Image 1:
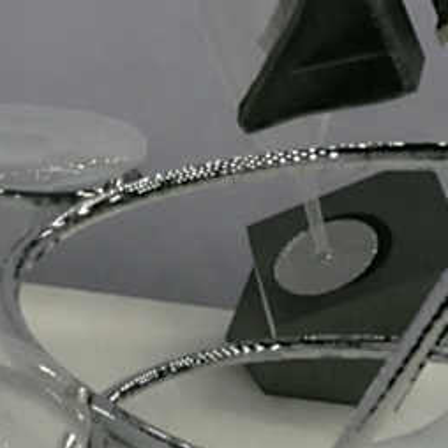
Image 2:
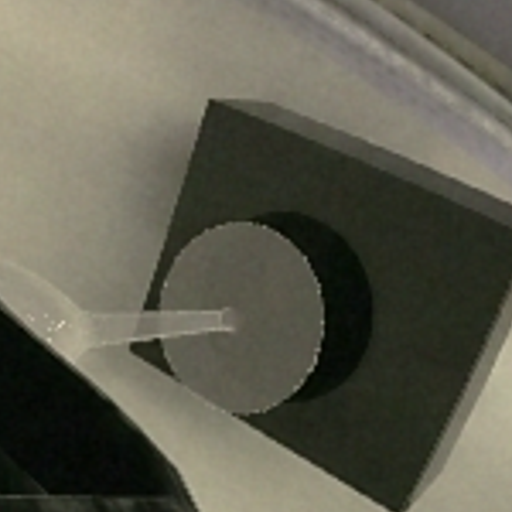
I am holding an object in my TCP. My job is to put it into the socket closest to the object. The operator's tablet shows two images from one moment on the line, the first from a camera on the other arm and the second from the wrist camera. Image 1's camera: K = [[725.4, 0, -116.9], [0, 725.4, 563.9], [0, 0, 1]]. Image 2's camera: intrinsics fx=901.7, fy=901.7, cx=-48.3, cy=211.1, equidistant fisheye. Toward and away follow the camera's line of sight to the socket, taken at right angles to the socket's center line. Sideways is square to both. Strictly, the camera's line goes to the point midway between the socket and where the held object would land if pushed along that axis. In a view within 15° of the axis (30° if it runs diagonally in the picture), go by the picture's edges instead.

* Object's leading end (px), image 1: x=324, y=258
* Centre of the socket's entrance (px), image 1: x=339, y=250
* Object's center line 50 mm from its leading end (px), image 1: x=310, y=201
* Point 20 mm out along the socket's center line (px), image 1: x=338, y=230
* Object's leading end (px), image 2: x=238, y=318
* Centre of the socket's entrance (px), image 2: x=283, y=308
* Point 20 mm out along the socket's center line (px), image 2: x=253, y=319
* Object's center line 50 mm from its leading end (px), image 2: x=140, y=326
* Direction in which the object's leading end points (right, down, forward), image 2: [0.74, 0.05, 0.67]
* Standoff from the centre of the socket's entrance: 7.3 mm
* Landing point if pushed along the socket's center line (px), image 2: x=250, y=314
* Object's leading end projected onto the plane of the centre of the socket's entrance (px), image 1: x=324, y=265

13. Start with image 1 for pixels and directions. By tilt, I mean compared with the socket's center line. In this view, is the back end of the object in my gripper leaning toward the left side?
Yes

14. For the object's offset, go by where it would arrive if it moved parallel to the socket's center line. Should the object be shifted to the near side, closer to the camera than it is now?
No

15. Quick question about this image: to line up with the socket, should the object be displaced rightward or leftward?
It should be displaced rightward.

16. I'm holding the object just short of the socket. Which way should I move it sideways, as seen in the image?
Right.

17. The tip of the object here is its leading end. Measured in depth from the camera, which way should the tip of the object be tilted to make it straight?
Away from the camera

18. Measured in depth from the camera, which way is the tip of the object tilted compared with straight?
Toward the camera
